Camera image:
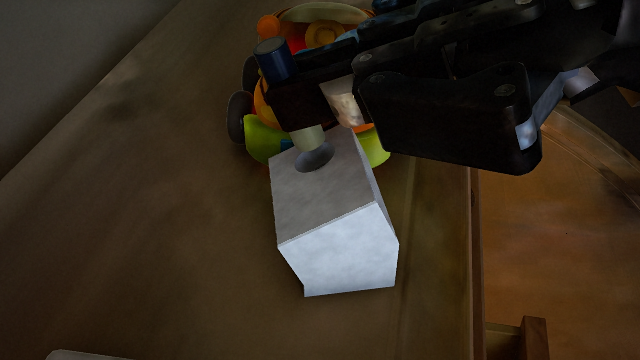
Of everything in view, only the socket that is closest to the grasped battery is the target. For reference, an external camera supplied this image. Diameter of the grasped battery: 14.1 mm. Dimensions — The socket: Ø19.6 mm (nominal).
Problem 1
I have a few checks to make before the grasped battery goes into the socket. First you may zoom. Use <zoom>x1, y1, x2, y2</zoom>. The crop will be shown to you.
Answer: <zoom>200, 20, 370, 190</zoom>
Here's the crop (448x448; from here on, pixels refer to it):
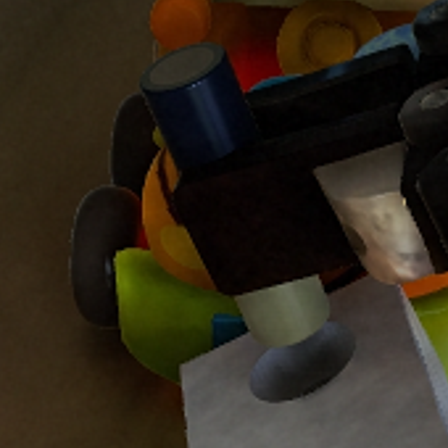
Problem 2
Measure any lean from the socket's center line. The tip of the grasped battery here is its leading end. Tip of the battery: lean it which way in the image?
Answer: Right
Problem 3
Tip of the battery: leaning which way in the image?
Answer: Left
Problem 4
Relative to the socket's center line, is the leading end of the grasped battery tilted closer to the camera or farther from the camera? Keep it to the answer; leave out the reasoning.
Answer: Farther
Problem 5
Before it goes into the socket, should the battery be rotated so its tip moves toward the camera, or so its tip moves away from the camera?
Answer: It should be rotated so its tip moves toward the camera.
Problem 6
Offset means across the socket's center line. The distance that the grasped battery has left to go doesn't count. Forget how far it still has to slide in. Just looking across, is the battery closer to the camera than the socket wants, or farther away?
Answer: farther away
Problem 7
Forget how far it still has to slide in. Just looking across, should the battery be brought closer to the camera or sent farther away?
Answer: closer
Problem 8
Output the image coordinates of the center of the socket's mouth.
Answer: (302,361)
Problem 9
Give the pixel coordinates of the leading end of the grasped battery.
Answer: (293,327)
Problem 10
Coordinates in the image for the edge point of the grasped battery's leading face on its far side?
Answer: (282,307)
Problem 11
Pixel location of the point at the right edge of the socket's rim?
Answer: (354,331)
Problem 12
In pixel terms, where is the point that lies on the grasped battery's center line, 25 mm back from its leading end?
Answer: (241,205)
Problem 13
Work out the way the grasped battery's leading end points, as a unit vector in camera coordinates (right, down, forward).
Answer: [0.32, 0.73, 0.60]
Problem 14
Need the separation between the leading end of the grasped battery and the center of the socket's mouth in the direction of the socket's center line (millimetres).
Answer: 2.5
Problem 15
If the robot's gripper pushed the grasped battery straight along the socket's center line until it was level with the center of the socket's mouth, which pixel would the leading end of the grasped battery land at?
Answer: (300,338)
